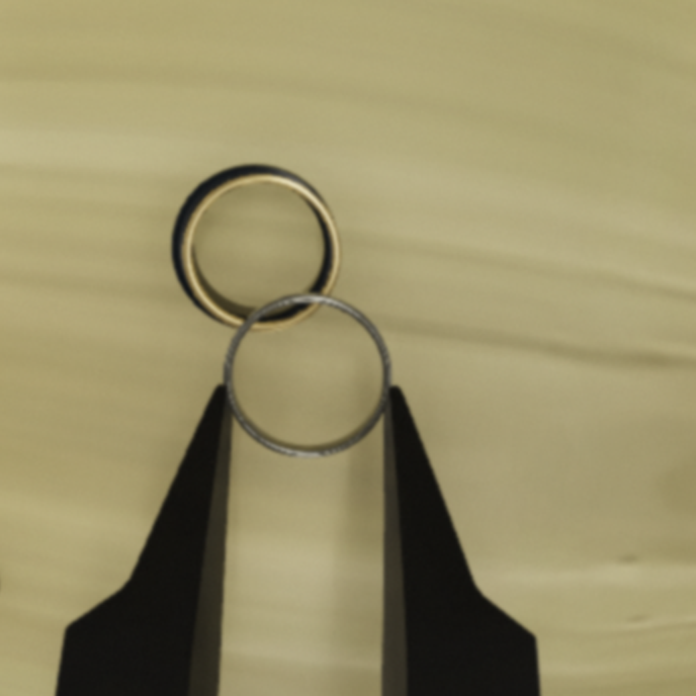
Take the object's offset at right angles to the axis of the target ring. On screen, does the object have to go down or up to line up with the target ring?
Up
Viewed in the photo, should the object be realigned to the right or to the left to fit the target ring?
Left
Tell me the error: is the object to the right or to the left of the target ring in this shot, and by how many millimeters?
To the right, 6.6 millimeters
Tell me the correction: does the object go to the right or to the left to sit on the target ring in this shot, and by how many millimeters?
To the left, 6.6 millimeters
